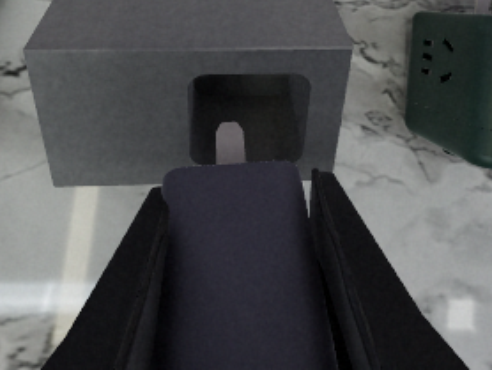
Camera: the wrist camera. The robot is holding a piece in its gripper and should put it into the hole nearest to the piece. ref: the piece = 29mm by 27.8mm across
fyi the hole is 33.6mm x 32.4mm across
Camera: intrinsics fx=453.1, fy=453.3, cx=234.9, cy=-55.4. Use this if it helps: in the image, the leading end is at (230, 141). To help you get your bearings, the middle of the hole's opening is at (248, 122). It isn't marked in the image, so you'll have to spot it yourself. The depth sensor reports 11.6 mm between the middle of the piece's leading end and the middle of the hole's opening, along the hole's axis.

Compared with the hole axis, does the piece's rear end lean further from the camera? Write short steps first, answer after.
If it were straight, the piece would be seen about 49° from end-on
It's seen about 52° from end-on
Its rear end leans 52 - 49 = 3° further from the camera, so its leading end points nearer to the camera
Answer: yes

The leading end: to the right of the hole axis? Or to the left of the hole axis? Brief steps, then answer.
Leading end at (230, 141), hole at (248, 122)
Gap along the axis ≈ 11.6 mm
Pushed straight in, it lands at (228, 105)
Its miss has a component of 18.4 px to the left
Scale that way ≈ 3.71 px/mm
Offset = 18.4 / 3.71 = 5.0 mm
Answer: left

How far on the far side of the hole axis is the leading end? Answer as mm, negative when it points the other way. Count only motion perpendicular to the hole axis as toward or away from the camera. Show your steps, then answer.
Leading end at (230, 141), hole at (248, 122)
Gap along the axis ≈ 11.6 mm
Pushed straight in, it lands at (228, 105)
Its miss has a component of 17.6 px nearer to the camera
Scale that way ≈ 2.76 px/mm
Offset = 17.6 / 2.76 = 6.4 mm
Answer: -6.4

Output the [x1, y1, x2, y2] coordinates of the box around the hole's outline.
[186, 73, 312, 166]

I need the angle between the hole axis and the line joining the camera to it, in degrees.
47°

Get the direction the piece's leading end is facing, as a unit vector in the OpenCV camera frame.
[-0.05, -0.48, 0.87]

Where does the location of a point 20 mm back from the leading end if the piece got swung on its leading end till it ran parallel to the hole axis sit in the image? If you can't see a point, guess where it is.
(233, 221)
